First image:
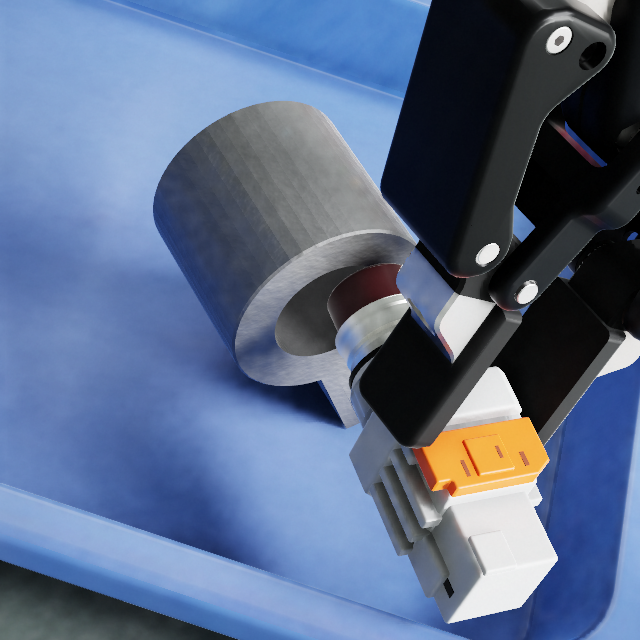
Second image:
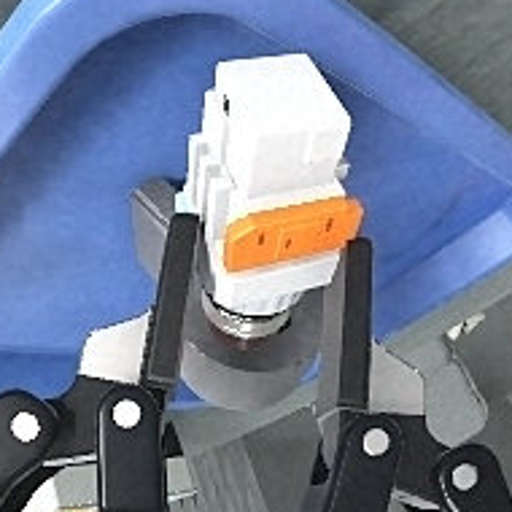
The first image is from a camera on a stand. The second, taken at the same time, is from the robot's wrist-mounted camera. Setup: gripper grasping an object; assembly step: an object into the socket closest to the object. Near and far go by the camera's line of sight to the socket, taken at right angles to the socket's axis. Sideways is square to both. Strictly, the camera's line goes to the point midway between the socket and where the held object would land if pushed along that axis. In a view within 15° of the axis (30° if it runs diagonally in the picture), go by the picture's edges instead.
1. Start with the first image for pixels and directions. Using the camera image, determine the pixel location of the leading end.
(368, 288)
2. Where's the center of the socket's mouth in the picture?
(331, 311)
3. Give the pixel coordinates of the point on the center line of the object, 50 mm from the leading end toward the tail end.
(451, 470)
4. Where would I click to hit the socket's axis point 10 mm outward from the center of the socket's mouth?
(351, 342)
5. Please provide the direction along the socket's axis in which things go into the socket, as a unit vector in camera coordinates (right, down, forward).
[-0.44, -0.70, 0.56]
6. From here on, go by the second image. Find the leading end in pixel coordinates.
(243, 318)
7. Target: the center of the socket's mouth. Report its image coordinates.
(255, 290)
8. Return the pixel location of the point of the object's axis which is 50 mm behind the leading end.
(266, 201)
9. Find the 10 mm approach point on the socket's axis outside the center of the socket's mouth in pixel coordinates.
(259, 276)
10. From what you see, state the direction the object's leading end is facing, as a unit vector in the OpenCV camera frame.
[-0.13, 0.71, 0.69]
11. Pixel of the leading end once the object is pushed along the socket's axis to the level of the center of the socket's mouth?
(242, 320)
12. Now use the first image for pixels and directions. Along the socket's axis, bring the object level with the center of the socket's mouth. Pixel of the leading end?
(364, 283)
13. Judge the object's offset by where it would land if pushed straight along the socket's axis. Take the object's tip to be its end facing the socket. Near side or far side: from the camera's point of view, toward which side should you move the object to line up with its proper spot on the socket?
Far side
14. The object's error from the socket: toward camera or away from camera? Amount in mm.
Toward camera, 2.4 mm.
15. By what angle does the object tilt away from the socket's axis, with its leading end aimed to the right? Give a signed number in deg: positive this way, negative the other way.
7.8
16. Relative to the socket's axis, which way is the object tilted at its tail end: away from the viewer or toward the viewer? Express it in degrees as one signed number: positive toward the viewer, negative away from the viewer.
-4.8
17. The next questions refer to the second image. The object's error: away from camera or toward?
Toward the camera.
